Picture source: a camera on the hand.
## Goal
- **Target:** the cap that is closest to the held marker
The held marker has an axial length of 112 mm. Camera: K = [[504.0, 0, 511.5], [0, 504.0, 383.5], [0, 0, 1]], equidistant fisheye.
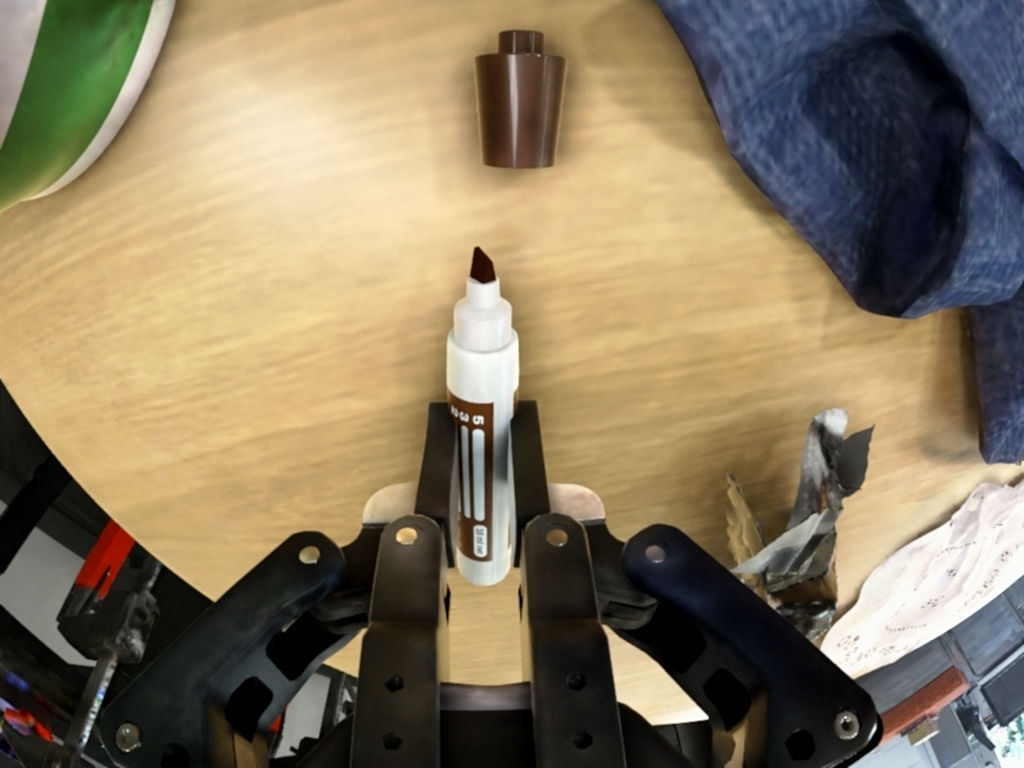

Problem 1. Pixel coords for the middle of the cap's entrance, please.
(518, 164)
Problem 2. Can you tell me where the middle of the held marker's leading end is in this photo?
(481, 249)
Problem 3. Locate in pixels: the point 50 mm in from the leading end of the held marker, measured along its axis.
(481, 431)
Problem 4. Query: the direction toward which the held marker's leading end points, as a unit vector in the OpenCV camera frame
[0.04, -0.80, -0.60]
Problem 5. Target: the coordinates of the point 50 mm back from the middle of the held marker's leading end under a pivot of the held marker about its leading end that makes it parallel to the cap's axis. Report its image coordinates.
(484, 443)
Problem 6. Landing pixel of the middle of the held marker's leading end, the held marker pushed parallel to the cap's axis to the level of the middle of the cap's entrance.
(481, 169)
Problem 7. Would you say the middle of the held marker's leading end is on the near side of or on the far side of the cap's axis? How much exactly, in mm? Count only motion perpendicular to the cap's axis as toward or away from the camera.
Near side, 8.9 mm
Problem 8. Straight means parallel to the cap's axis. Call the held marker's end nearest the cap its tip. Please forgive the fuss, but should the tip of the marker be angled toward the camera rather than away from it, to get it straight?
No
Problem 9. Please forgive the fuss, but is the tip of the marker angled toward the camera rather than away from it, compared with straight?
Yes
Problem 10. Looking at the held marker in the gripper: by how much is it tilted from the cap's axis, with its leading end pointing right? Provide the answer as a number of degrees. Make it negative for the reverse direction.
1
